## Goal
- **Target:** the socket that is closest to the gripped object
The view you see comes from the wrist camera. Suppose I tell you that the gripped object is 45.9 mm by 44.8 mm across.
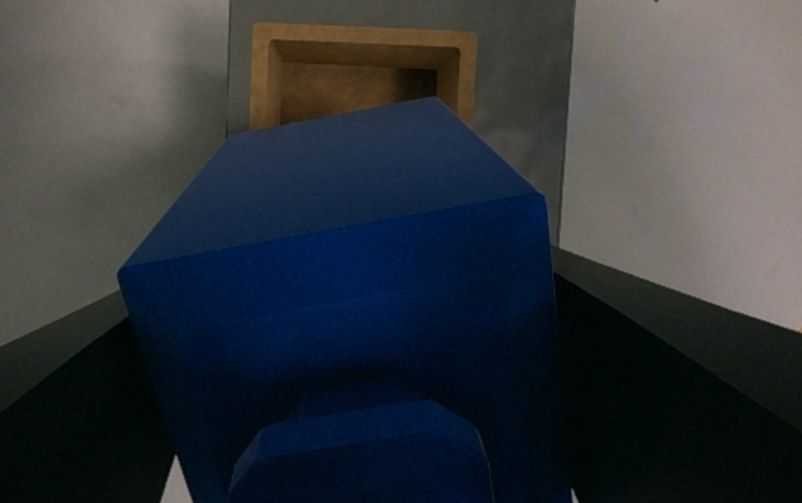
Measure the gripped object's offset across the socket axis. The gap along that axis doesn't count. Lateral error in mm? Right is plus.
-2.7 mm
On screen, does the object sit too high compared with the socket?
No
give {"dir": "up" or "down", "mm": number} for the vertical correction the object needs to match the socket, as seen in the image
{"dir": "up", "mm": 17.5}
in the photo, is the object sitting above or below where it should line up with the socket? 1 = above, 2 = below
2
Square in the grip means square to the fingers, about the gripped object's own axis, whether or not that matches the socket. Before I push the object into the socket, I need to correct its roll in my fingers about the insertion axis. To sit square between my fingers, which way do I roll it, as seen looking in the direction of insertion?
Clockwise
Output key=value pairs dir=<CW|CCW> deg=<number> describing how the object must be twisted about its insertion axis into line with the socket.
dir=CW deg=13
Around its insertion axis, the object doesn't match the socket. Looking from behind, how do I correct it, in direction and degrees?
Clockwise by 13°
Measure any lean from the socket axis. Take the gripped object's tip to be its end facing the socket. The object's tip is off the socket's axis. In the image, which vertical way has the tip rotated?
Up
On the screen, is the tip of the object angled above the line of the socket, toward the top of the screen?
Yes
